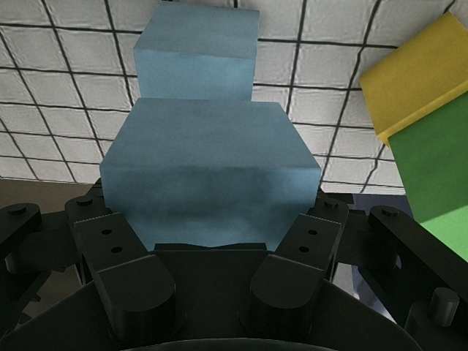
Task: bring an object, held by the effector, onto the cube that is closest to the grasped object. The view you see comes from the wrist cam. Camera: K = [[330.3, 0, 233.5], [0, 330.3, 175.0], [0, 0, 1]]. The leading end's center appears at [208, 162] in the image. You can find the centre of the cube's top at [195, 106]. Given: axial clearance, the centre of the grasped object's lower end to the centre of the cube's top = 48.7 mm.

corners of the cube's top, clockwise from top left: [130, 48], [256, 60], [245, 151], [147, 141]
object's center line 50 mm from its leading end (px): [210, 219]
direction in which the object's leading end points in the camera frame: [-0.08, -0.50, 0.86]
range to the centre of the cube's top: 21.8 cm
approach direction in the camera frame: [0.09, -0.74, 0.67]
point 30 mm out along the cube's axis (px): [186, 137]
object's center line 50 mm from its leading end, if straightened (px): [192, 243]
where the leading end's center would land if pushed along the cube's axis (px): [219, 108]

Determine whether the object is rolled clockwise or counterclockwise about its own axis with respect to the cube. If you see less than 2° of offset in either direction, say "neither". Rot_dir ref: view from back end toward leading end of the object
neither

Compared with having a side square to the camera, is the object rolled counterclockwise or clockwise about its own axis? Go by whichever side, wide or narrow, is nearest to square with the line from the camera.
clockwise

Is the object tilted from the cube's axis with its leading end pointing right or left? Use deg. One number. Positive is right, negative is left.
-5

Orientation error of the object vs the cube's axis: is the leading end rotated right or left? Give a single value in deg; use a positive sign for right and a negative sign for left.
-5

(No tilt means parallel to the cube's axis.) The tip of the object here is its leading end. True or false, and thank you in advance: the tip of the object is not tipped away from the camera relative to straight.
False

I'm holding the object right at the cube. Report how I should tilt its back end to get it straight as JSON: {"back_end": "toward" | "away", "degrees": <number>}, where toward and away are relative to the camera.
{"back_end": "away", "degrees": 19}

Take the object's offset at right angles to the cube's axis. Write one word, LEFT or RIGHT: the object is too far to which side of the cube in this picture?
RIGHT

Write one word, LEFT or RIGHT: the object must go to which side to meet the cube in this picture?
LEFT
